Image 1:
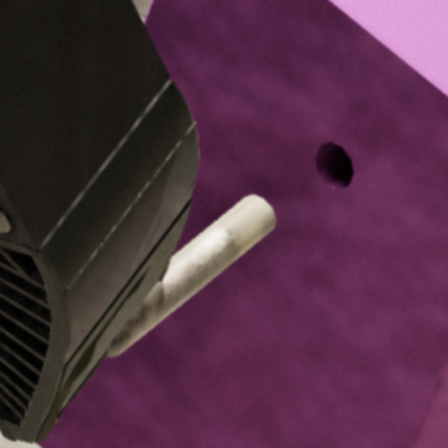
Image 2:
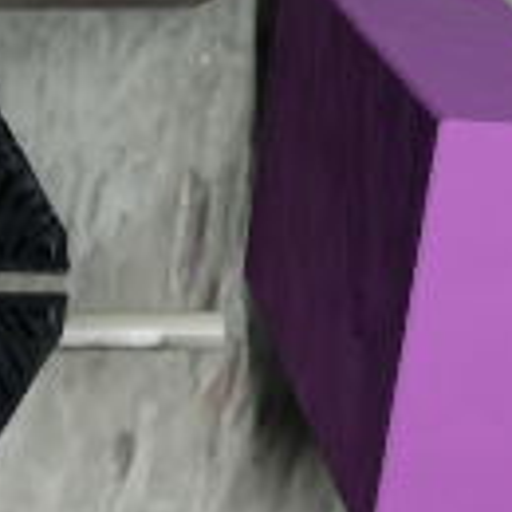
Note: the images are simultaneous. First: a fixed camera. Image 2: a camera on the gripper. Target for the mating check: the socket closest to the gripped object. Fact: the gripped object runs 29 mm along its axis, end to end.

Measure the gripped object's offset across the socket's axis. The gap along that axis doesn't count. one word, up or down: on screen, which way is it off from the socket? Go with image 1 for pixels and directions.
down
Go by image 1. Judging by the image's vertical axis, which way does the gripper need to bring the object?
Up
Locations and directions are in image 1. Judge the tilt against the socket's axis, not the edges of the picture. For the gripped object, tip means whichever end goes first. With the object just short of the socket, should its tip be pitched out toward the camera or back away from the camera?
Back away from the camera
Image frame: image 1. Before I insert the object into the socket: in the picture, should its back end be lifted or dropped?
Lifted
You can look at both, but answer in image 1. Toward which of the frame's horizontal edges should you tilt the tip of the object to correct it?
Toward the bottom edge
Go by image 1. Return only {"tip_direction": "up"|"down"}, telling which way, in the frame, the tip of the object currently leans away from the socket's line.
{"tip_direction": "up"}
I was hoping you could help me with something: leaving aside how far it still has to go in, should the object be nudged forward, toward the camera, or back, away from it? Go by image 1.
back
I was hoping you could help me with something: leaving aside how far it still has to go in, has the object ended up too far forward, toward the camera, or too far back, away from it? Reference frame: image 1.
forward
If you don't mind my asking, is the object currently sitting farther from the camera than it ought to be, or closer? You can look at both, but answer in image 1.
closer
